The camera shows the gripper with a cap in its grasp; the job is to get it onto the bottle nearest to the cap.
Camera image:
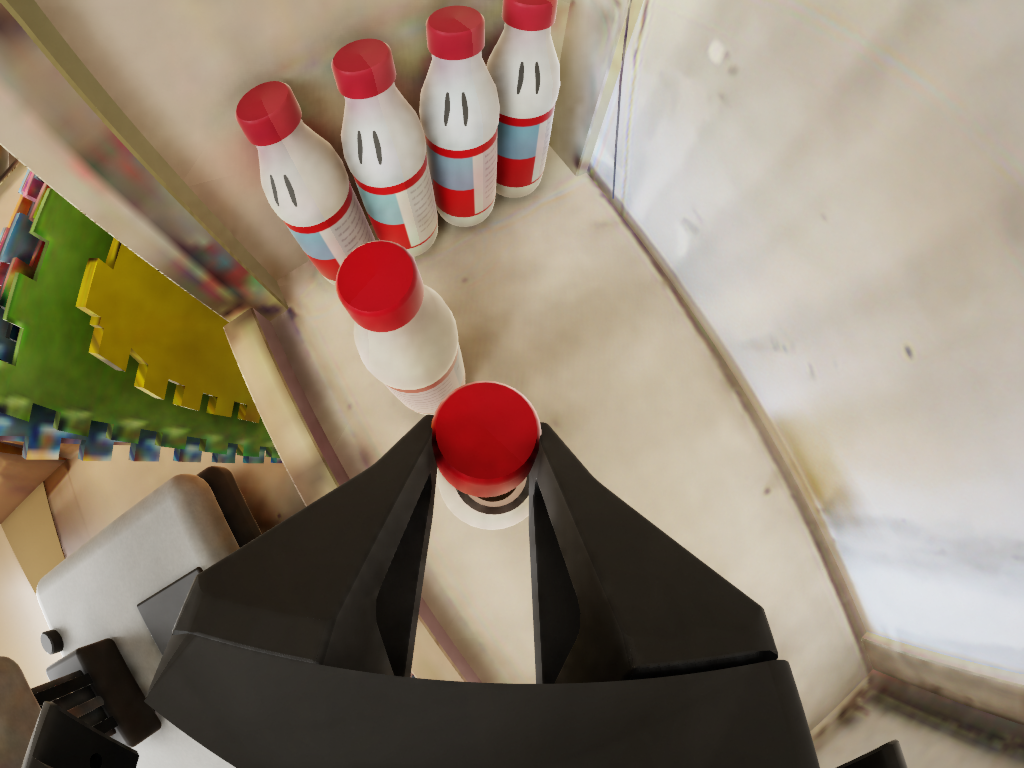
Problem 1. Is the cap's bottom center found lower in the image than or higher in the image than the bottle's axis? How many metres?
0.0064 m higher

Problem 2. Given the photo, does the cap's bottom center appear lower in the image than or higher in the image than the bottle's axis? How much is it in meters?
0.0064 m higher

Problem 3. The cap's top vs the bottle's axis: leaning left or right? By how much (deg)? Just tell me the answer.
1° right

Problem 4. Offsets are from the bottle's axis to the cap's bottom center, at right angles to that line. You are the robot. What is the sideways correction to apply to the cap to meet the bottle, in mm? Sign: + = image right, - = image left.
+2.3 mm

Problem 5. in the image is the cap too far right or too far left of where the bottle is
too far left

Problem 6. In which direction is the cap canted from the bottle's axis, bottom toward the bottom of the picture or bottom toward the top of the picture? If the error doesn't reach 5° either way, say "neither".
down

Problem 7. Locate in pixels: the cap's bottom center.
(484, 447)

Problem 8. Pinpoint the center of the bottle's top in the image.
(493, 473)

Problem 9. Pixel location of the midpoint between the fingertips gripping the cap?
(485, 437)

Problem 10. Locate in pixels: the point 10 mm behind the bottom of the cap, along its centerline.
(485, 435)

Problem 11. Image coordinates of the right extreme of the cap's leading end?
(535, 448)

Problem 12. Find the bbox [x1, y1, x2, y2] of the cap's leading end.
[434, 400, 535, 497]

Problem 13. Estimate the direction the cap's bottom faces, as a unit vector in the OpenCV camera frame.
[-0.08, 0.40, 0.91]

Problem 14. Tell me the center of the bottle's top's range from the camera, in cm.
12.3 cm

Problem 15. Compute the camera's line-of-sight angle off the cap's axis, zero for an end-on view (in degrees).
16

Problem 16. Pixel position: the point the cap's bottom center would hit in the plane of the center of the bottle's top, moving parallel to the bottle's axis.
(484, 449)
